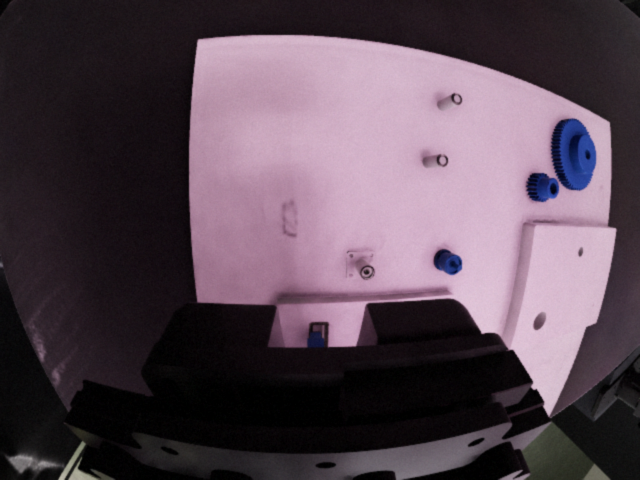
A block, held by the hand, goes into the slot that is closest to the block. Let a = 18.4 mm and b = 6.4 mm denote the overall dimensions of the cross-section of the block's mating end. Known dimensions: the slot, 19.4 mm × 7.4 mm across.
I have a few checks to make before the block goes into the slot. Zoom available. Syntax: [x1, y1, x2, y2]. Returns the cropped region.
[270, 290, 370, 390]
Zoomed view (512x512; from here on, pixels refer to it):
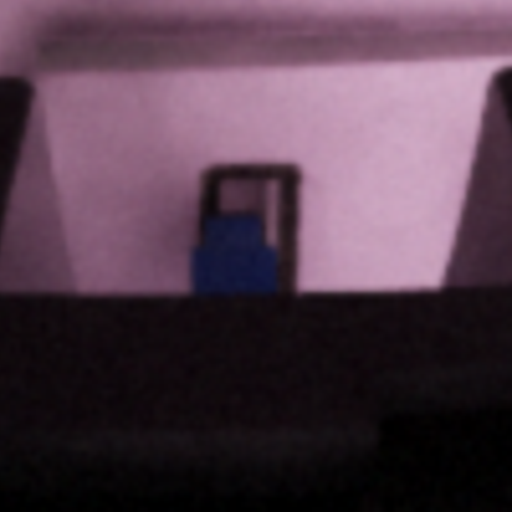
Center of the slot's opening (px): (248, 249)
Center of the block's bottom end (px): (234, 278)
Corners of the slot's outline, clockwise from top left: (218, 180), (280, 178), (277, 314), (217, 317)
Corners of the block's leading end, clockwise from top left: (204, 212), (259, 210), (264, 339), (211, 341)
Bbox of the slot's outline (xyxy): [217, 178, 280, 317]
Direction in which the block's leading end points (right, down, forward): [-0.03, -0.19, 0.98]
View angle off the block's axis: 31.5 degrees
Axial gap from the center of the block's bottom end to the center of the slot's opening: 2 mm
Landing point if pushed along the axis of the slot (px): (232, 267)
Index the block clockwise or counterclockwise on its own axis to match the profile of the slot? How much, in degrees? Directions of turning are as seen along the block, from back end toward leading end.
Clockwise, 2.6 degrees
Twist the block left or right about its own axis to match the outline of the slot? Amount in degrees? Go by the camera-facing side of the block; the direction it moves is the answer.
Right, 2.6 degrees
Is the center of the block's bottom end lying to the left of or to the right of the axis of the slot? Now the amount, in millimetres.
Left, 2 mm
